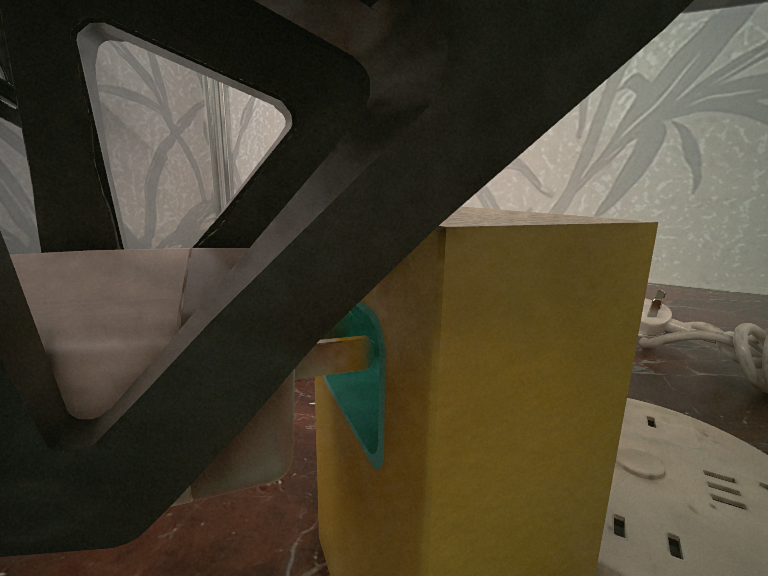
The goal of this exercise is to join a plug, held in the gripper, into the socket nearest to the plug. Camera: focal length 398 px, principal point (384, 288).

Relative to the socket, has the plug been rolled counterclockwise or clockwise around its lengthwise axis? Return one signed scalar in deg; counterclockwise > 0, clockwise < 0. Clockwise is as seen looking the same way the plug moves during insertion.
-7

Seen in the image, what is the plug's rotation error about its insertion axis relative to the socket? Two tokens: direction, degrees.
clockwise 7

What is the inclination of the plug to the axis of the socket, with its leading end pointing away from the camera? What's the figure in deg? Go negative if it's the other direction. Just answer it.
+1

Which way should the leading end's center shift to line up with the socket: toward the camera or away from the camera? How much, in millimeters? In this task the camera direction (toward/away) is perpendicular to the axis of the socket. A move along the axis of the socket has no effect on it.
away, 15.3 mm

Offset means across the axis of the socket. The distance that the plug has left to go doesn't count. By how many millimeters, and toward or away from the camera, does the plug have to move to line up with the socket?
15.3 mm away from the camera.

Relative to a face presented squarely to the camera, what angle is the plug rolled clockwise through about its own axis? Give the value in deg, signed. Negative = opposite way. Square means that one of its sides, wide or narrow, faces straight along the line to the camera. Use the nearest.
+28

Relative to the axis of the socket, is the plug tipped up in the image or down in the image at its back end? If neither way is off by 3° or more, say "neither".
neither

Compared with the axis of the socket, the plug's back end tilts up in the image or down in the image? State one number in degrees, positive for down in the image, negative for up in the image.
-2
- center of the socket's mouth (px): (344, 354)
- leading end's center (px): (361, 336)
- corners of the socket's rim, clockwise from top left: (320, 275), (379, 325), (377, 468), (322, 372)
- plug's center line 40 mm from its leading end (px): (115, 360)
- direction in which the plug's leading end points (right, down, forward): [0.92, -0.05, 0.38]
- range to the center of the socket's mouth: 9.2 cm

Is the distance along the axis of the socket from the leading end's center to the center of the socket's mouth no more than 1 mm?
yes
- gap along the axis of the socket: 0.2 mm
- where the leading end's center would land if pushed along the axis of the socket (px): (362, 335)
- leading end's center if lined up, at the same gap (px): (343, 355)
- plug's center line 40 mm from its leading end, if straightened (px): (116, 367)
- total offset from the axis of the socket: 15.7 mm
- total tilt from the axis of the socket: 2°
